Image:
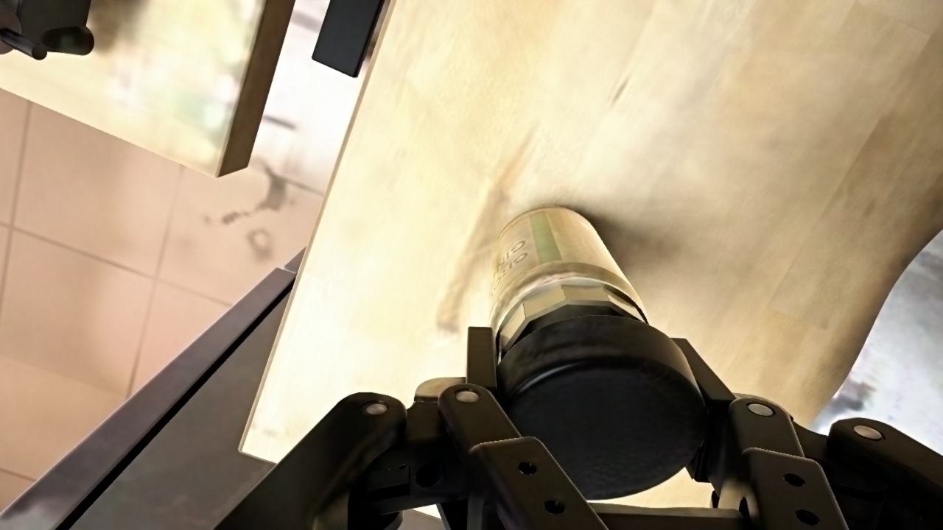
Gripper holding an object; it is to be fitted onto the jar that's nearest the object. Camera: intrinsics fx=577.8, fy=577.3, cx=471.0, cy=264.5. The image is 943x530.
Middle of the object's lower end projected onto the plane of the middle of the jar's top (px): (583, 374)
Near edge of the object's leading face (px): (562, 316)
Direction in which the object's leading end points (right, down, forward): [0.02, -0.54, 0.84]
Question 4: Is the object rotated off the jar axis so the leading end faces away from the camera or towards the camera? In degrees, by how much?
14° towards
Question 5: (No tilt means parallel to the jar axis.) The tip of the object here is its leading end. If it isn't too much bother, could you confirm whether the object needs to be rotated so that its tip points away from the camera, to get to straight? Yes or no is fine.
Yes
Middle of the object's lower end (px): (588, 389)
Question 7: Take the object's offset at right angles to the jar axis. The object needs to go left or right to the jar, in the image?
Left
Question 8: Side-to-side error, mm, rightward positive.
1.1 mm
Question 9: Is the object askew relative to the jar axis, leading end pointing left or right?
Right
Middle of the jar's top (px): (579, 374)
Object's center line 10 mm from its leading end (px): (595, 420)
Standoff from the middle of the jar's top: 0.0080 m
